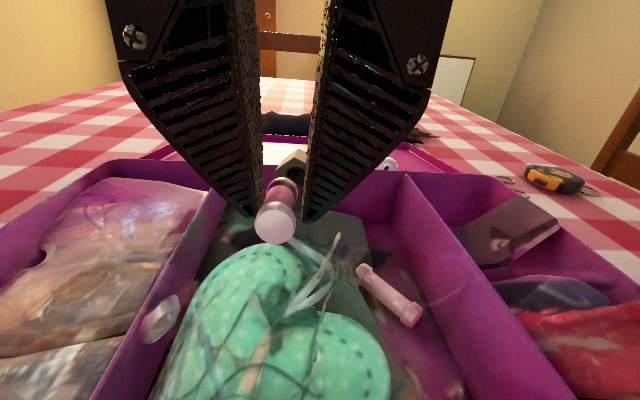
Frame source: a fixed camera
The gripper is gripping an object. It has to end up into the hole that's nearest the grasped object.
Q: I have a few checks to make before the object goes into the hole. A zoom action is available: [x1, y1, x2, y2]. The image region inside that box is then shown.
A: [240, 140, 350, 250]
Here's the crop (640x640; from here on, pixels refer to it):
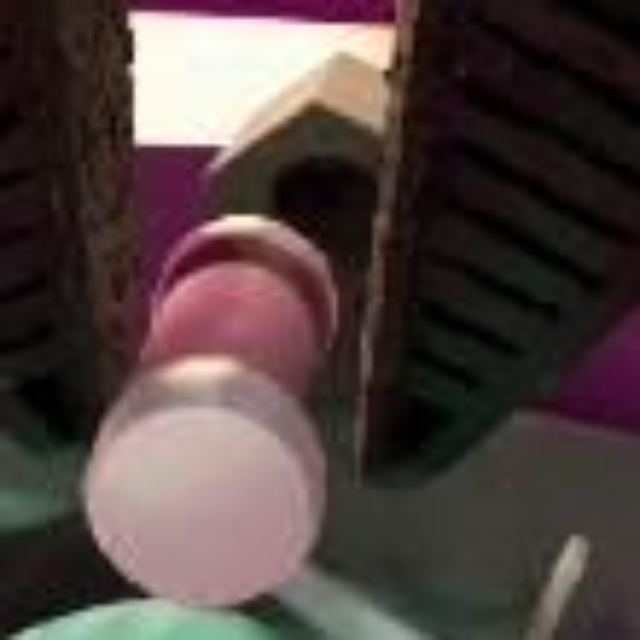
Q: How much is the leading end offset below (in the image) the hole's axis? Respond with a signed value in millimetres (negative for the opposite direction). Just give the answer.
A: -2.3
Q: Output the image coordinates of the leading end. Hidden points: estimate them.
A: [249, 298]
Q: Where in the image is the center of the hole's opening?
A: [326, 232]
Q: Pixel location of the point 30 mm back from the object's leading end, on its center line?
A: [186, 450]
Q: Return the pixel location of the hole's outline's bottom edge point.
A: [328, 308]
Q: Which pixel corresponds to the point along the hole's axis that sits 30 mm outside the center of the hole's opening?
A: [296, 322]
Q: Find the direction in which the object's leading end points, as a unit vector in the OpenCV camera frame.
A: [-0.01, -0.30, 0.95]
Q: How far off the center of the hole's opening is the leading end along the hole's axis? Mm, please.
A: Hard to tell when looking along the axis: probably 28 to 44 mm. A side view would help.
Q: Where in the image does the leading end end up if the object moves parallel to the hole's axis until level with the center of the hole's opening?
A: [290, 207]
